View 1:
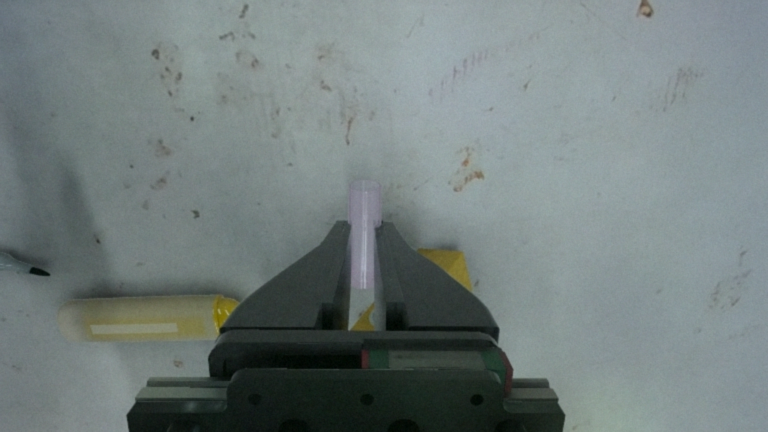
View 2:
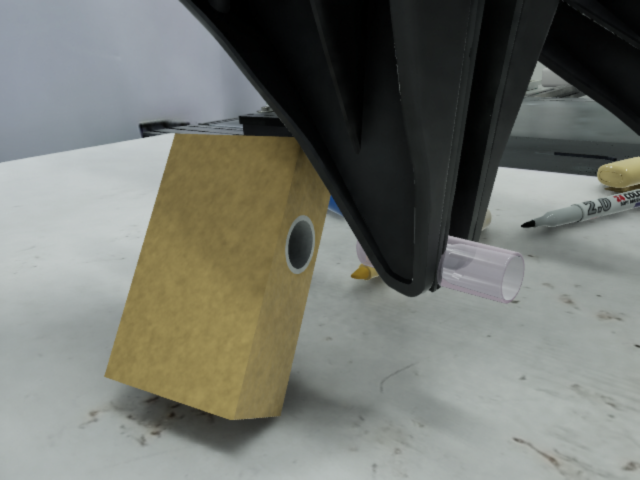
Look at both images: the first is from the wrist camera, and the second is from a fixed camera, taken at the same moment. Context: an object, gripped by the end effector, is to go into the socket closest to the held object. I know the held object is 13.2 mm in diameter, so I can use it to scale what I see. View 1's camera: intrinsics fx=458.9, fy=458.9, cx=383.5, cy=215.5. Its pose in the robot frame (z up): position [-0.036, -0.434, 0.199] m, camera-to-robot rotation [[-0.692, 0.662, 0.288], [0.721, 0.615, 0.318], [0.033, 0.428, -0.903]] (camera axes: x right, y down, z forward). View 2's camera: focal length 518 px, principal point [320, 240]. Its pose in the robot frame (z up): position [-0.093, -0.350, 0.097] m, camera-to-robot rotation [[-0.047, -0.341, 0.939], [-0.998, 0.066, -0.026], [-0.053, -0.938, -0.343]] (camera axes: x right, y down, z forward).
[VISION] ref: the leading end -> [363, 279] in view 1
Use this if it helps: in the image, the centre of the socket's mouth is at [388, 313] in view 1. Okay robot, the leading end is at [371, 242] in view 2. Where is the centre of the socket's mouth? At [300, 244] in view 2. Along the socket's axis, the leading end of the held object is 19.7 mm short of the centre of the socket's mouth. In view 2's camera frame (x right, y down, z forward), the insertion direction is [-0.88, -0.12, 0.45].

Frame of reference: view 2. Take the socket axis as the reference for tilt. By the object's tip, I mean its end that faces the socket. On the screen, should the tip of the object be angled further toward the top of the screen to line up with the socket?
No
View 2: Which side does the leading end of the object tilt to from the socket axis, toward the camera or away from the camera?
Away
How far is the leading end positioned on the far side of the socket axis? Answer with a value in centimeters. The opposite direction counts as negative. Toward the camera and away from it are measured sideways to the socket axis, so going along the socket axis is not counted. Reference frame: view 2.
+0.36
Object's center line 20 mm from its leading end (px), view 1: [364, 234]
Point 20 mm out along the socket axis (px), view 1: [374, 274]
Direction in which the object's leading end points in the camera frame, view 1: [-0.03, 0.90, 0.44]
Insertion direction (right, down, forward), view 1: [0.27, 0.87, 0.42]
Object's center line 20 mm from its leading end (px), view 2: [434, 258]
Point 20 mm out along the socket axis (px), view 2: [366, 253]
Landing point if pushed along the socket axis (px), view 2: [308, 234]
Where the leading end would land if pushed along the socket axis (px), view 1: [377, 318]
